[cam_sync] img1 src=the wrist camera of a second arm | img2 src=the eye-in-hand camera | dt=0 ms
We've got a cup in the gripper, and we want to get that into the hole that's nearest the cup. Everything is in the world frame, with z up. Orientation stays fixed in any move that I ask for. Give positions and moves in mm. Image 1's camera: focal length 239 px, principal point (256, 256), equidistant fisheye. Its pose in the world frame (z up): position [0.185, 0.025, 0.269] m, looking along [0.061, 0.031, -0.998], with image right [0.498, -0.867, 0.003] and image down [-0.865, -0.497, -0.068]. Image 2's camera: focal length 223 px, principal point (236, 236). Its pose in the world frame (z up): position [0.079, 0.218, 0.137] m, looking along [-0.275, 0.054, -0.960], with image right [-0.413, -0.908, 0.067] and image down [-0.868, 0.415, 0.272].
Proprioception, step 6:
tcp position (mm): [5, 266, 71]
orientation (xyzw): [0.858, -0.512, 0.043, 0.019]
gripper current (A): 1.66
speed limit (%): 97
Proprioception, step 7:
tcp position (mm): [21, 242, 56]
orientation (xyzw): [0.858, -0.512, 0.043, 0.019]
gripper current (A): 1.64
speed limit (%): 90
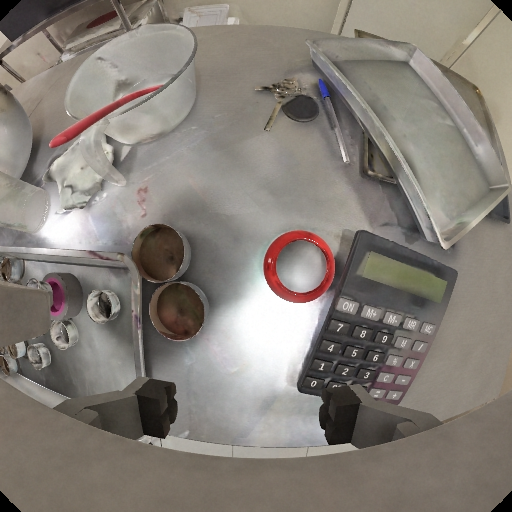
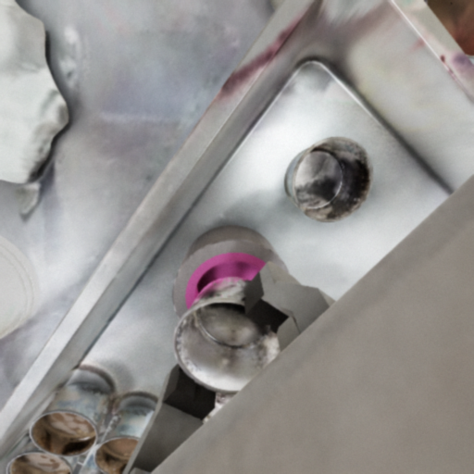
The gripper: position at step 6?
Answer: [5, 266, 71]

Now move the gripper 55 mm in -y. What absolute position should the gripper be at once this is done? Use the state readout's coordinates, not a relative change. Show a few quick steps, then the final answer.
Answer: Now at [21, 242, 56]
Move by [0, -55, 0]
x: 21 + 0 = 21
y: 242 - 55 = 187
z: 56 + 0 = 56
Final answer: [21, 187, 56]
